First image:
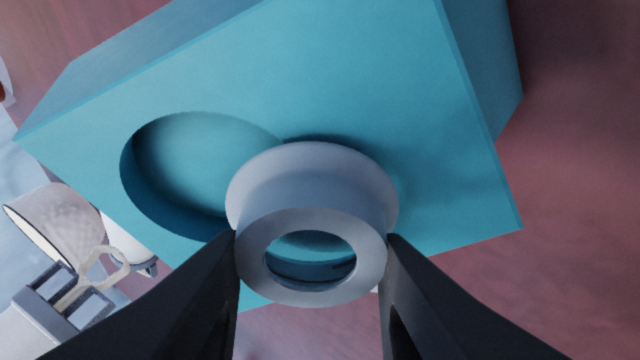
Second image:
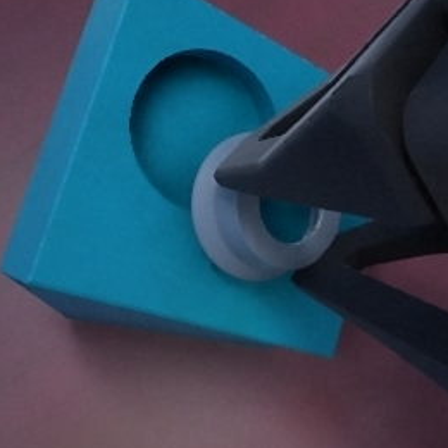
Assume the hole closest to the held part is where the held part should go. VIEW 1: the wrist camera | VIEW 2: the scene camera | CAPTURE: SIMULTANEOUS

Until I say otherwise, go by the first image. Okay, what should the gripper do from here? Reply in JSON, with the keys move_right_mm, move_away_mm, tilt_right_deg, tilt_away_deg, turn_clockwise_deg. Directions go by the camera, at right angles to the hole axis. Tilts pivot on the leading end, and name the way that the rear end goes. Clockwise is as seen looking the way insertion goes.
{"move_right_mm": -22.1, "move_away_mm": -0.1, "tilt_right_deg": 1, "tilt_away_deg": 3, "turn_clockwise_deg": 0}
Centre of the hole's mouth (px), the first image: [214, 186]
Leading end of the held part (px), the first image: [312, 209]
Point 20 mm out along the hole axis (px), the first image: [196, 259]
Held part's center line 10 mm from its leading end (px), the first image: [311, 243]
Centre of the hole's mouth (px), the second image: [210, 132]
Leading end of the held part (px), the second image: [257, 206]
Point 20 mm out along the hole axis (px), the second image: [250, 125]
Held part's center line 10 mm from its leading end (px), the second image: [280, 205]
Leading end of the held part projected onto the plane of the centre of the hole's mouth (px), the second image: [251, 206]
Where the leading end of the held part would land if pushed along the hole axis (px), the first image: [312, 199]
